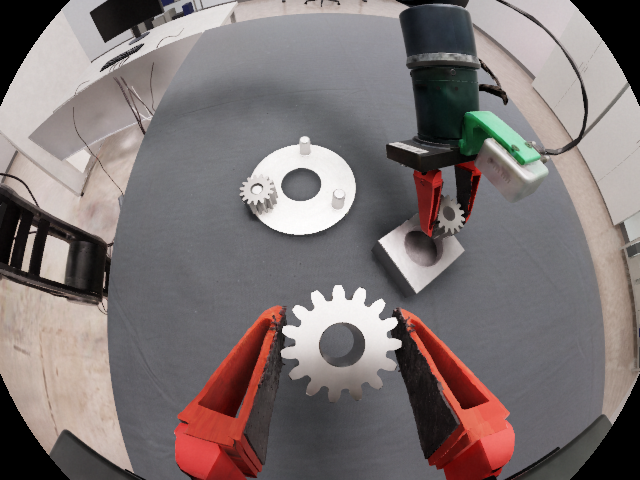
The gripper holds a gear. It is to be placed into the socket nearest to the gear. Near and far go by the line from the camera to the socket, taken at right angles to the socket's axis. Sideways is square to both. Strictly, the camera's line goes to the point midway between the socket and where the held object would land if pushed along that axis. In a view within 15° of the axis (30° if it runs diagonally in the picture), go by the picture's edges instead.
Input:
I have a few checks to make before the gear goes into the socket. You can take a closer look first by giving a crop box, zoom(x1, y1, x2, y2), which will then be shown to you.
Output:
zoom(380, 180, 500, 300)
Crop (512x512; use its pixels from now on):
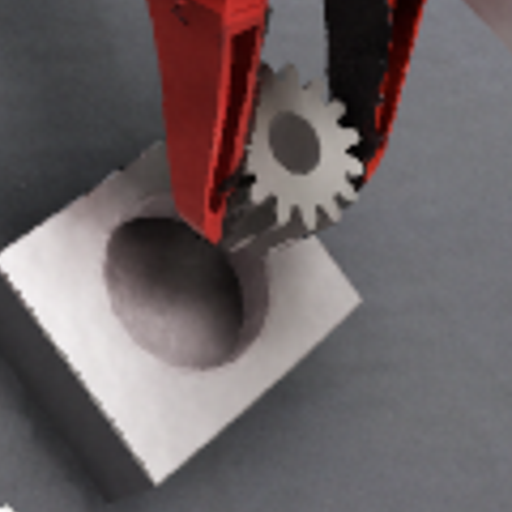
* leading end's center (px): [242, 176]
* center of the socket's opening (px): [189, 279]
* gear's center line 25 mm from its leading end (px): [294, 143]
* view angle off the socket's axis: 31 degrees
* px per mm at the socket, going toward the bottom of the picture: 3.9
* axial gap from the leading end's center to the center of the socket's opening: 10 mm
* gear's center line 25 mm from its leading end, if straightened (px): [286, 132]
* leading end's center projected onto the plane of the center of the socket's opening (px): [226, 192]

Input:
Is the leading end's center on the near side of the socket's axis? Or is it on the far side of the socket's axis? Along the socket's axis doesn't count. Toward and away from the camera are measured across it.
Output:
far side

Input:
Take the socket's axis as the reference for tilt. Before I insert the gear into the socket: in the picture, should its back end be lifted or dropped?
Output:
Lifted
